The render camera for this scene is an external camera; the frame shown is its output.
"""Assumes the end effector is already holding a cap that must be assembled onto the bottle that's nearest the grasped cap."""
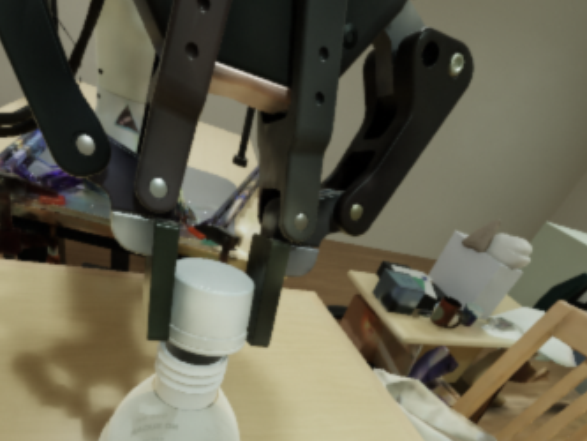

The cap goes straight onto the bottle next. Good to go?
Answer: Not yet. Swing the cap's rear end 6° toward the camera, pivoting on its lower end. Shift the cap 2 mm left and 7 mm toward the camera. Then guide it straight on.
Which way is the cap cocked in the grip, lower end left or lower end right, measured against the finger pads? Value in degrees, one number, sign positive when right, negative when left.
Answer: 0
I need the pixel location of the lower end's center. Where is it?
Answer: (203, 332)
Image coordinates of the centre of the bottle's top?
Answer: (194, 346)
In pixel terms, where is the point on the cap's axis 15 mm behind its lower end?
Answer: (209, 296)
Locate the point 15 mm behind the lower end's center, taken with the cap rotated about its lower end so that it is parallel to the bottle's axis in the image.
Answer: (210, 298)
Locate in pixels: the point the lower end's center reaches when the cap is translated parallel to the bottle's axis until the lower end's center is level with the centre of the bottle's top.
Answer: (202, 337)
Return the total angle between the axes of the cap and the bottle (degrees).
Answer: 6
